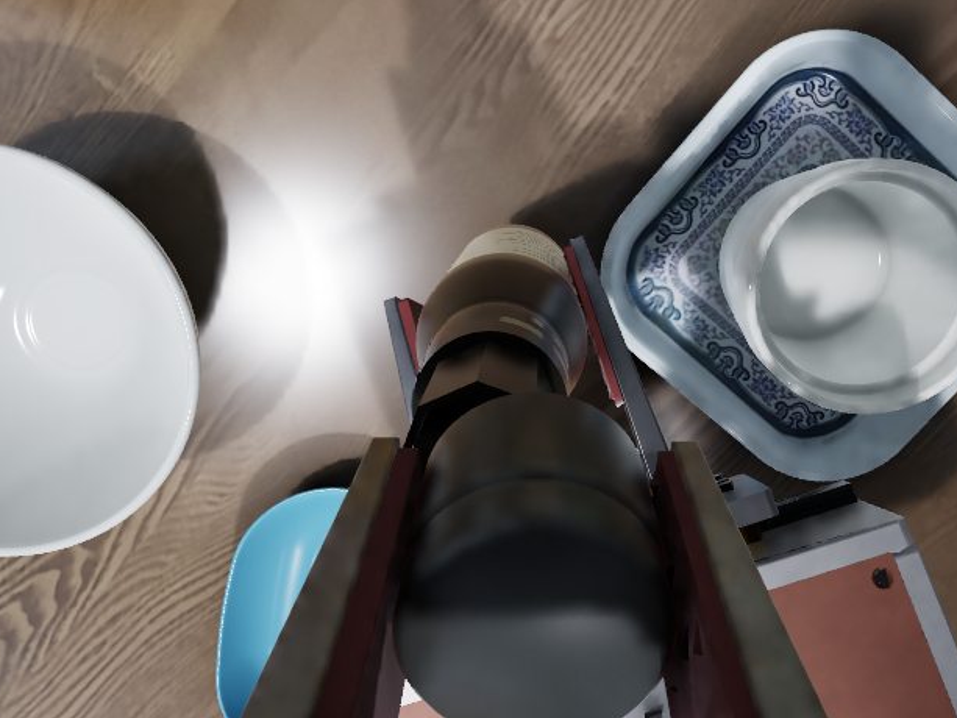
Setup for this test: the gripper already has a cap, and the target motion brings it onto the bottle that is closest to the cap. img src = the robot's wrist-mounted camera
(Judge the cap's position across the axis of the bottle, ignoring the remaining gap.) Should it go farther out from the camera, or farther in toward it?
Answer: Farther out from the camera, 1.1 mm.
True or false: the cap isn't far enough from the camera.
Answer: True
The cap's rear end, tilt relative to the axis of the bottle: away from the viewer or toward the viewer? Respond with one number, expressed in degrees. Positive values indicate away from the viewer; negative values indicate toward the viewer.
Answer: 8
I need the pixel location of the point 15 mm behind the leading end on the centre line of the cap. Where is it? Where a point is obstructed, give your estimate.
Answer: [535, 566]
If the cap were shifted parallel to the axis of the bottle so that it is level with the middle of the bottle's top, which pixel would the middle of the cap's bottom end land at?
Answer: [534, 458]
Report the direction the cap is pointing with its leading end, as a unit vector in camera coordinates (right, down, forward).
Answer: [-0.02, -0.29, 0.96]
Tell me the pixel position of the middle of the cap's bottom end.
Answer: [534, 493]
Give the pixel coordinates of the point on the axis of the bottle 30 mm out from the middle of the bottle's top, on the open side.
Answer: [460, 570]
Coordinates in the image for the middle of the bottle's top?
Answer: [480, 460]
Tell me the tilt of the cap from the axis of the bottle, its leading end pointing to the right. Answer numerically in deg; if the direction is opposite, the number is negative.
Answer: -1
